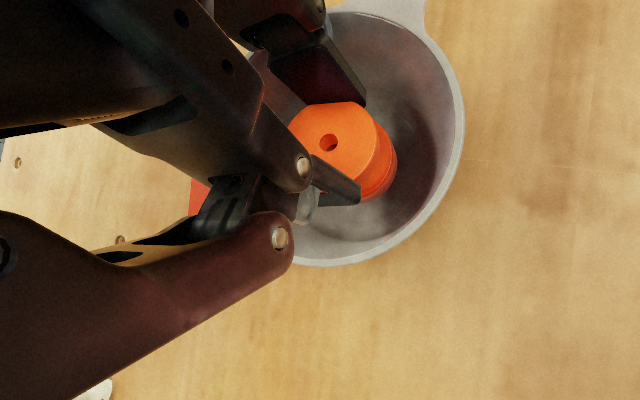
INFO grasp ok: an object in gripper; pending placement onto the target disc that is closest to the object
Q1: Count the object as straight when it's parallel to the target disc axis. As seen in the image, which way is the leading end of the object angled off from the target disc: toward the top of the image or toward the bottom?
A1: bottom

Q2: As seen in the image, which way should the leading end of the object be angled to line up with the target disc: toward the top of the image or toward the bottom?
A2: top
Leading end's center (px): (333, 151)
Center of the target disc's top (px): (348, 156)
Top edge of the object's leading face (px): (334, 110)
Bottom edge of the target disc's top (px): (349, 200)
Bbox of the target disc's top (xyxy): [308, 114, 393, 199]
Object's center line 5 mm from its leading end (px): (330, 147)
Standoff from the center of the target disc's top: 9.2 mm
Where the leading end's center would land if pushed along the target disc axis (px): (339, 157)
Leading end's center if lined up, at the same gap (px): (343, 151)
